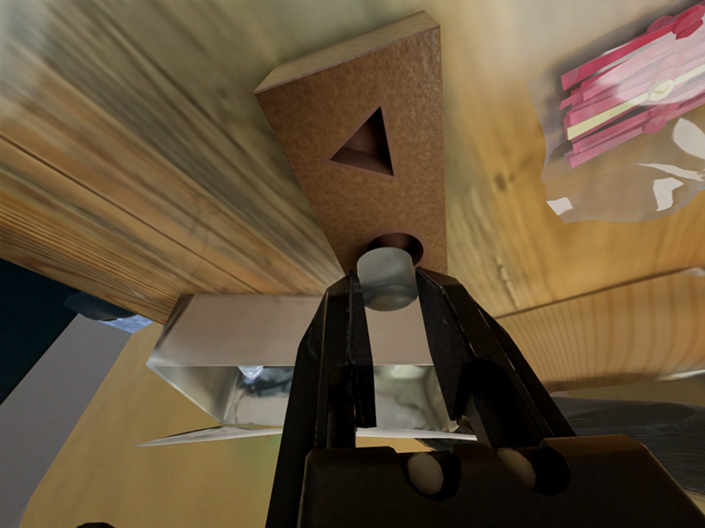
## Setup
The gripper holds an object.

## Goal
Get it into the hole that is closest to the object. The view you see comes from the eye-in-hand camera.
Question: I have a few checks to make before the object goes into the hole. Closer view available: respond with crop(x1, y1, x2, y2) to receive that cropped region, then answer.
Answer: crop(300, 200, 440, 340)
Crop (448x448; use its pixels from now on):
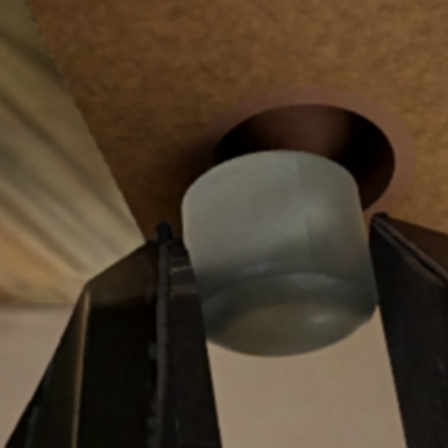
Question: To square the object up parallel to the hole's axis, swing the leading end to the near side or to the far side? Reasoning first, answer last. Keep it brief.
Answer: If it were straight, the object would be seen about 49° from end-on
It's seen about 57° from end-on
Its rear end leans 57 - 49 = 8° to the far side, so its leading end points to the near side
=> Far side
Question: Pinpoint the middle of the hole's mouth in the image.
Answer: [300, 172]
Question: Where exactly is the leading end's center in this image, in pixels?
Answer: [268, 200]
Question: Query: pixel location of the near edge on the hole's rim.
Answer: [297, 104]
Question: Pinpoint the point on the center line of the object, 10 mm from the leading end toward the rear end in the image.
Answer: [277, 270]
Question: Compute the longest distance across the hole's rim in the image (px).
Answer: 187
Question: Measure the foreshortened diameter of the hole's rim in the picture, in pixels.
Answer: 126
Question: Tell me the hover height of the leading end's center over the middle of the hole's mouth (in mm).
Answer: 4.0
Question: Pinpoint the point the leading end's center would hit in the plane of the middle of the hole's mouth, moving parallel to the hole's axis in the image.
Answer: [267, 177]
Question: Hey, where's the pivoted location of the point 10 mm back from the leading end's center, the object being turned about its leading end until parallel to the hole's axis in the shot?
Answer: [271, 264]
